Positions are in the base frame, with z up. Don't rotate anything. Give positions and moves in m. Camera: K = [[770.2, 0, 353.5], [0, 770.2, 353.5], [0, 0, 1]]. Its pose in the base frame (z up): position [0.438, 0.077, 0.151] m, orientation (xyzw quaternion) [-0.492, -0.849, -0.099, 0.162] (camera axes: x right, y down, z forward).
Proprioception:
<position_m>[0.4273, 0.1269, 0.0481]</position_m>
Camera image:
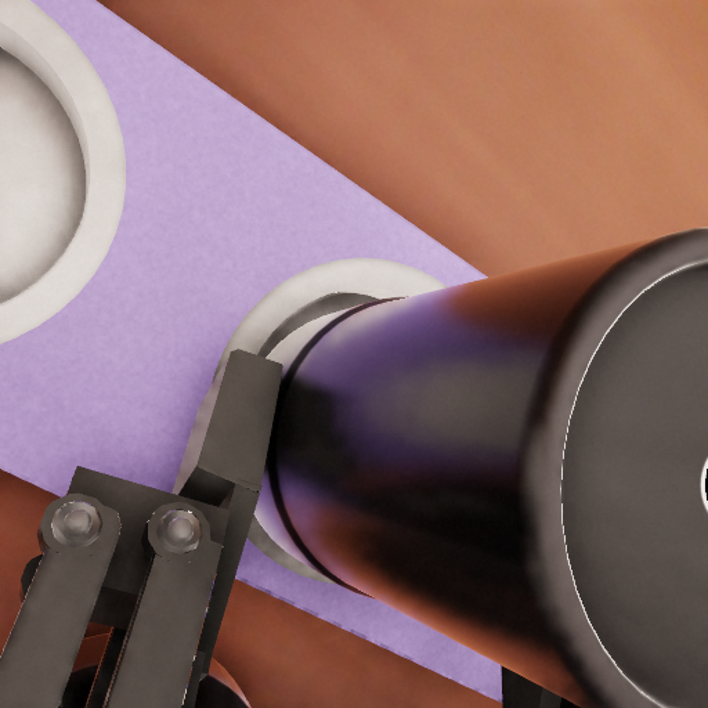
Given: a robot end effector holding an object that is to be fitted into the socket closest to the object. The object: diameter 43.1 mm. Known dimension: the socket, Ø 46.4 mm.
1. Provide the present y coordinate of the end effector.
0.1269
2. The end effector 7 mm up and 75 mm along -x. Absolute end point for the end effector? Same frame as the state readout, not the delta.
[0.3523, 0.1269, 0.0551]
